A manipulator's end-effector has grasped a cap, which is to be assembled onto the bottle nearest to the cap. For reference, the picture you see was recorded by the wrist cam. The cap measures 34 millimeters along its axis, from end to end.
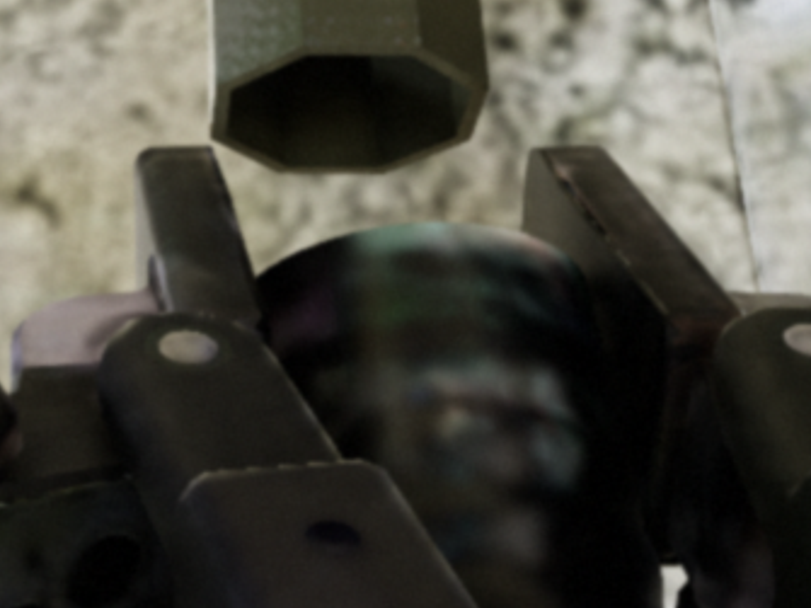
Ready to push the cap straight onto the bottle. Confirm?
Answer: Not yet. Swing the cap's back end 5 degrees to the left and 8 degrees further from the camera, pivoting on its leading end. Move the cap 4 mm to the left. Then slide it straight on.
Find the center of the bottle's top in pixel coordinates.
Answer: [345, 114]
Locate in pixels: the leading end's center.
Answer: [403, 322]
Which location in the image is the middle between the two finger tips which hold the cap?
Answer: [365, 237]
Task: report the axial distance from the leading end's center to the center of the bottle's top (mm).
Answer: 20
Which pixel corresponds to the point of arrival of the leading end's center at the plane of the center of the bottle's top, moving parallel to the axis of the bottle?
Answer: [387, 119]
